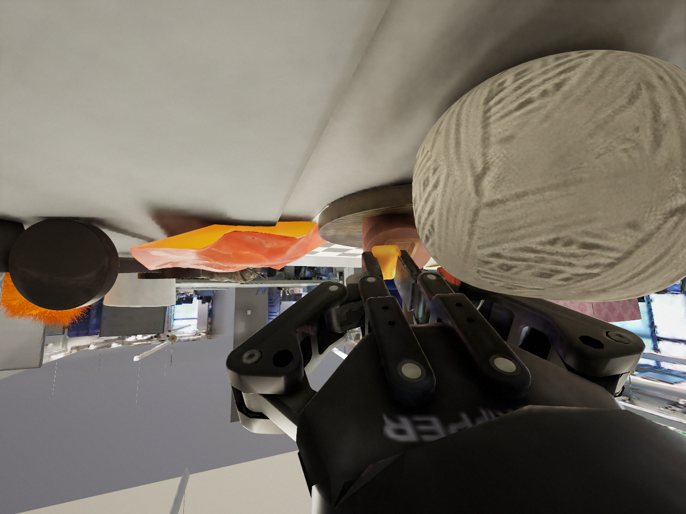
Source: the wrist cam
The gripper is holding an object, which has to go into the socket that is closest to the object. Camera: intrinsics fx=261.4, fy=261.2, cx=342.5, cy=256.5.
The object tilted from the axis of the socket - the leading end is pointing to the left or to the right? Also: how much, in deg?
left, 3°

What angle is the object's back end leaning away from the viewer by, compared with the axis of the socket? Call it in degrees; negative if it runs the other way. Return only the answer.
-6

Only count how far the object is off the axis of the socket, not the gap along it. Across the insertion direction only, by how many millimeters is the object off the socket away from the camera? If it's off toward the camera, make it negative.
-10.0 mm

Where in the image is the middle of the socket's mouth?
[398, 254]

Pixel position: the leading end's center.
[382, 257]

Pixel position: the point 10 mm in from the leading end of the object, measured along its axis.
[385, 266]

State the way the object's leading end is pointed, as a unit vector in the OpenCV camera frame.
[-0.04, -0.60, 0.80]

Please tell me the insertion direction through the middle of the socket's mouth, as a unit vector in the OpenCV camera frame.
[-0.02, -0.69, 0.73]

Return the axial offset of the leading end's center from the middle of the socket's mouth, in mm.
9.2 mm

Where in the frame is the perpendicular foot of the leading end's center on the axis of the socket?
[400, 264]

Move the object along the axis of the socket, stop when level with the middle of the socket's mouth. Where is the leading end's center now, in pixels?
[380, 247]
